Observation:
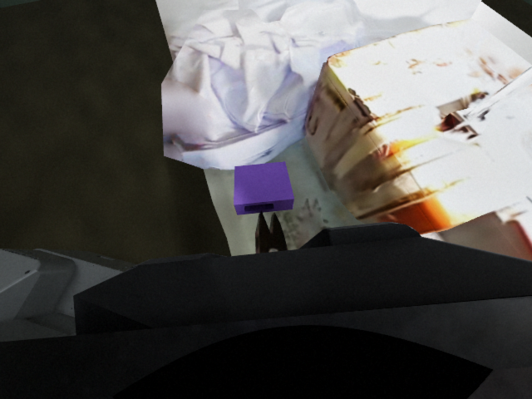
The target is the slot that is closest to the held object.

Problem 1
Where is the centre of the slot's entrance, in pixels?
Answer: (259, 207)

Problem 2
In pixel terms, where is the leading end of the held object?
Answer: (266, 212)

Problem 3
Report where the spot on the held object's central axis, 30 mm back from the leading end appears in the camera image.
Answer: (271, 248)

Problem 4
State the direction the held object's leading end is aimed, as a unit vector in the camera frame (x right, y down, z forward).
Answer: [-0.10, -0.78, 0.62]

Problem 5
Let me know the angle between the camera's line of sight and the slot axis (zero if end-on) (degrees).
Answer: 54.6°

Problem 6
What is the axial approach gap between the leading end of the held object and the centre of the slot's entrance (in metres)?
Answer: 0.004 m

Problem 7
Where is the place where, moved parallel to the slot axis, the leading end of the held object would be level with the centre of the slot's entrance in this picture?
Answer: (266, 209)

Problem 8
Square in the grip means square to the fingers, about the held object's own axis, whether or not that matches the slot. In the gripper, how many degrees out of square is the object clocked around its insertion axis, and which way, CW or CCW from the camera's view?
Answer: 27.4° CW

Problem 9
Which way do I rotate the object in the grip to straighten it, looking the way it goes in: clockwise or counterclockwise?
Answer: counterclockwise

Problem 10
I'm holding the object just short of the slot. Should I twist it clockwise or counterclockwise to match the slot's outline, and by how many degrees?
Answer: Counterclockwise, 24.3 degrees.

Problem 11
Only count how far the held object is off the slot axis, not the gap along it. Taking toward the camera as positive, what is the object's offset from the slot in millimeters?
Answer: -3 mm

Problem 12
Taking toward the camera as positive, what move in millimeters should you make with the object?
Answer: 3 mm

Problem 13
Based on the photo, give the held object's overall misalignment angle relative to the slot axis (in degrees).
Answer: 0.5°

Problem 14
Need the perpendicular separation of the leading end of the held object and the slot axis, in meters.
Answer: 0.007 m
